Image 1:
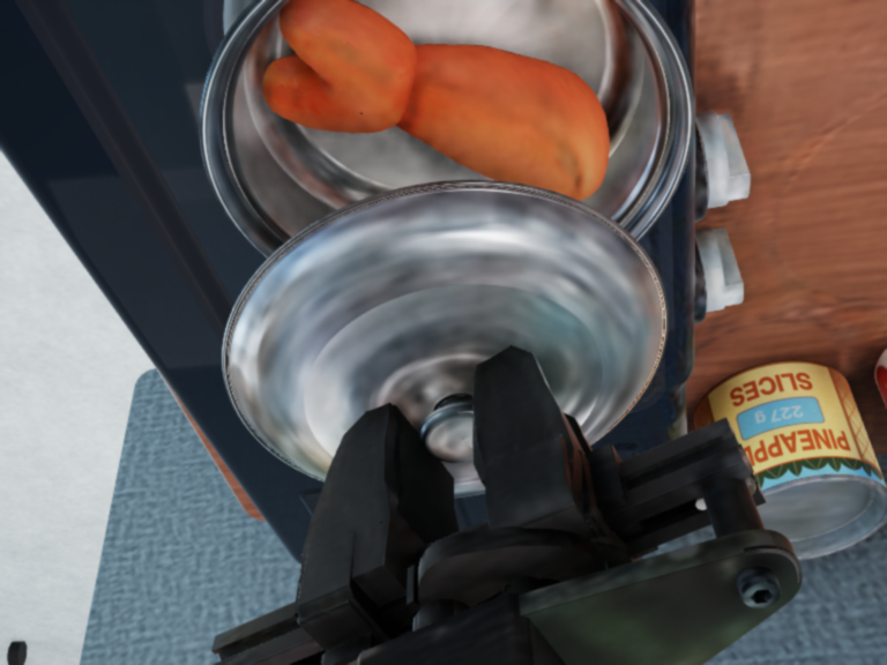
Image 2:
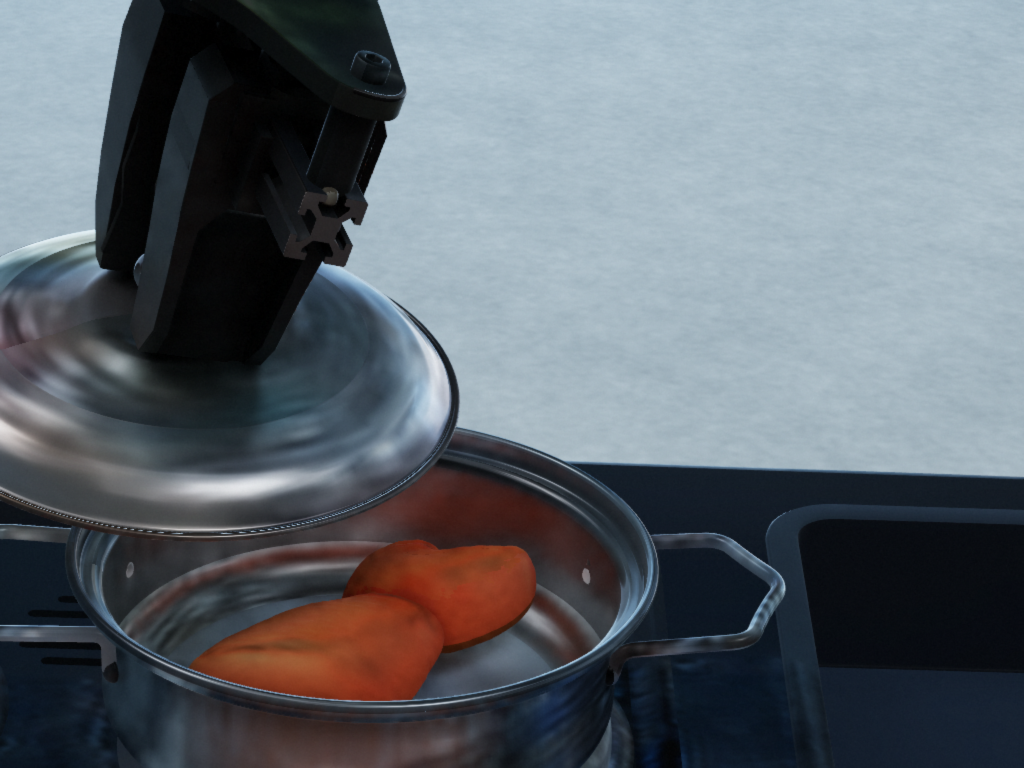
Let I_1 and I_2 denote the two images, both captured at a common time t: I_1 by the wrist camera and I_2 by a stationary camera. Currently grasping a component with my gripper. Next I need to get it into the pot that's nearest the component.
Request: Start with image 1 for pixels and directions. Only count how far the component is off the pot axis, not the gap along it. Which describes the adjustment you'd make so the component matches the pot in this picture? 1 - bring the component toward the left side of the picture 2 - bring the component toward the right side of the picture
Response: 2
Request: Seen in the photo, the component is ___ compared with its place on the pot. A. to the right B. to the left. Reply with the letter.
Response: B
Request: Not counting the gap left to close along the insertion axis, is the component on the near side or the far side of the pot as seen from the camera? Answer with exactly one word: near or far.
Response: far
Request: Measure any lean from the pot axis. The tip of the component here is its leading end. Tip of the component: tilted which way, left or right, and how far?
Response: 4.8° to the left
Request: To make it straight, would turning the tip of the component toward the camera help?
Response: Yes
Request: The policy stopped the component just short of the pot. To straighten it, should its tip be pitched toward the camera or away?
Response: Its tip should be pitched toward the camera.
